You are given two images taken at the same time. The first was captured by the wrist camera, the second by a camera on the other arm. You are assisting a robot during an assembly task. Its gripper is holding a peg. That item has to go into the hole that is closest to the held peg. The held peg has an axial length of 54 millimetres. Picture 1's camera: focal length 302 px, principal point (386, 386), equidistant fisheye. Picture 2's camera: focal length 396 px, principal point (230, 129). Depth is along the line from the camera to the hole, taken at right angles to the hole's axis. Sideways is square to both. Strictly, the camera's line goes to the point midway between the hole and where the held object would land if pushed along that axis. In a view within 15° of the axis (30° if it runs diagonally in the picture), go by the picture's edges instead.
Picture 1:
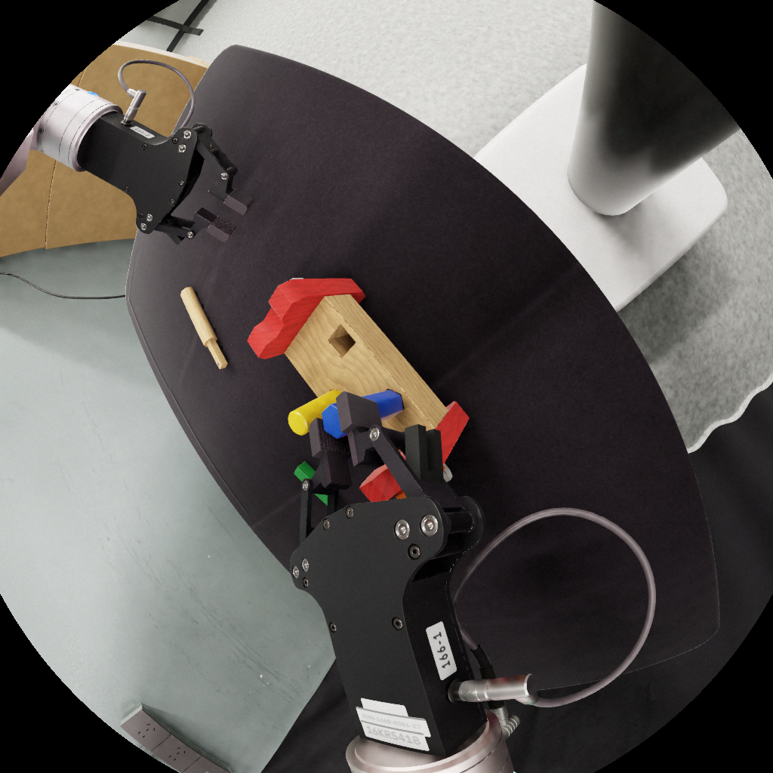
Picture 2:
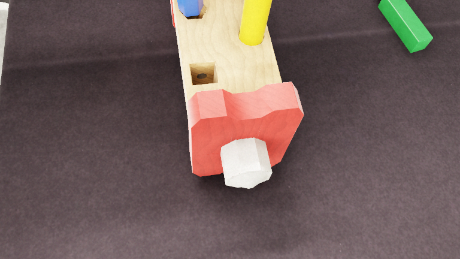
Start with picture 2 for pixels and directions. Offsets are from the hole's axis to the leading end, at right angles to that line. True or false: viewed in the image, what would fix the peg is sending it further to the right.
True

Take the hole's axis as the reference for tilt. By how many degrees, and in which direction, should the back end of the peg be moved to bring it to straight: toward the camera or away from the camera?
10.9°, away from the camera

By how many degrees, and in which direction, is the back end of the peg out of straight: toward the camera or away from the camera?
10.9°, toward the camera
